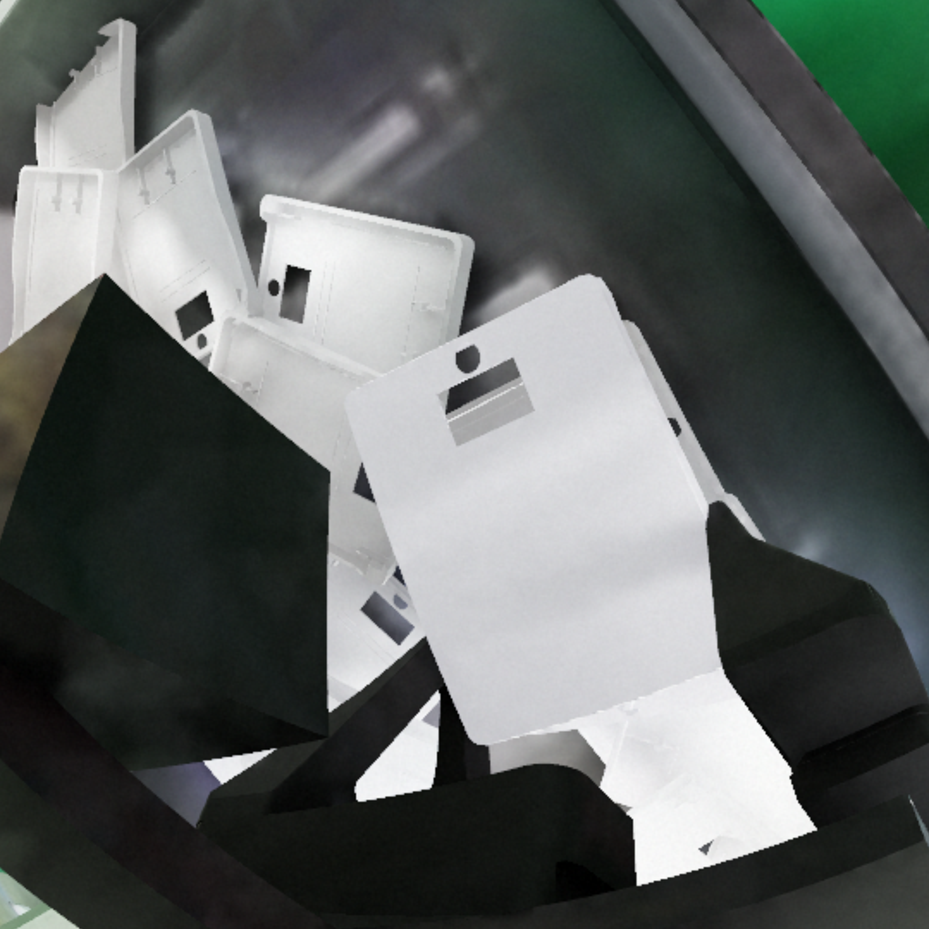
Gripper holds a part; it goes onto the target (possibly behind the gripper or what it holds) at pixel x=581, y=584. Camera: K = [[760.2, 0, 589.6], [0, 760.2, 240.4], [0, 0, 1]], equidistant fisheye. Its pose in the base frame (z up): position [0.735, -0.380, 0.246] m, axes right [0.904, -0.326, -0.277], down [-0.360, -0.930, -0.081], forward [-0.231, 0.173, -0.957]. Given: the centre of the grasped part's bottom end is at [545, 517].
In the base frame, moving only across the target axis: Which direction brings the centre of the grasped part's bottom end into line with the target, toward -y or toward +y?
-y

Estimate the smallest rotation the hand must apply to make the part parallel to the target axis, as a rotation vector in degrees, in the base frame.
[11, -4, 0]

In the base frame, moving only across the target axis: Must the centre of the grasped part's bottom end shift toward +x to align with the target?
No

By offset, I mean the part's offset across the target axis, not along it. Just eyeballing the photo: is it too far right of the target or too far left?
It's too far right.

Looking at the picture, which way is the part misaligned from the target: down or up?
Up

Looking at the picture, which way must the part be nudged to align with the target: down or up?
Down

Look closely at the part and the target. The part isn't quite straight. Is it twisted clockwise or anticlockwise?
anticlockwise

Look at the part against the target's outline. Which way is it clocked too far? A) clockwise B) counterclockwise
B

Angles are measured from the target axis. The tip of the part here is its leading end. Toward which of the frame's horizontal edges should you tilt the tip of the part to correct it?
Toward the top edge

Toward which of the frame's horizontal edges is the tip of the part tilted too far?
Toward the bottom edge

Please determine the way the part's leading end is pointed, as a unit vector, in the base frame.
[-0.08, -0.19, -0.98]
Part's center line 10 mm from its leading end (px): [530, 520]
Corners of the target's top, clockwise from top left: [419, 463], [647, 391], [754, 696], [525, 738]
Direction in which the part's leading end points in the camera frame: [0.26, 0.28, 0.92]
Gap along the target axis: 30.5 mm
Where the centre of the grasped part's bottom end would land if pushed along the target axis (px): [585, 486]
